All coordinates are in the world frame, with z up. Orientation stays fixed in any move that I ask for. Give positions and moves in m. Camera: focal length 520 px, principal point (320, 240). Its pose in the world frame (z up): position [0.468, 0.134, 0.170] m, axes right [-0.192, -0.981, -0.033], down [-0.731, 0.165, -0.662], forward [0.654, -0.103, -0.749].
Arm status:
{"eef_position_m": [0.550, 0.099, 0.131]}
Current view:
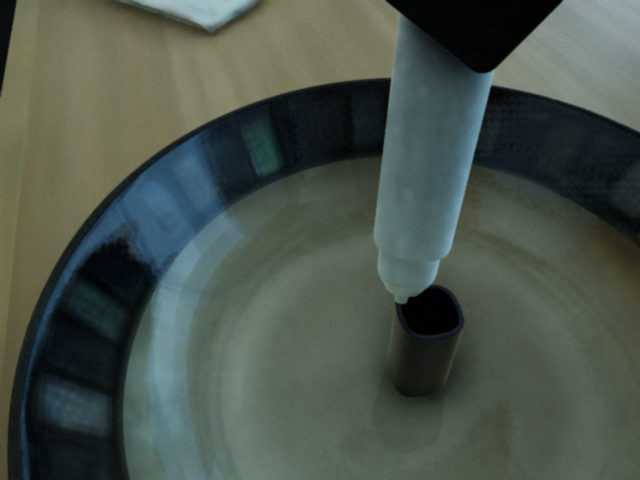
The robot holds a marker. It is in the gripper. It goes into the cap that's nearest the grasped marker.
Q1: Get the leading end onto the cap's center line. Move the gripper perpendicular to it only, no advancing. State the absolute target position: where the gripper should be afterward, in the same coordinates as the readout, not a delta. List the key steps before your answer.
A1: Now at [0.550, 0.099, 0.131]
Move by [-0.002, -0.008, 0.000]
x: 0.550 - 0.002 = 0.548
y: 0.099 - 0.008 = 0.091
z: 0.131 + 0.000 = 0.131
Final answer: [0.548, 0.091, 0.131]
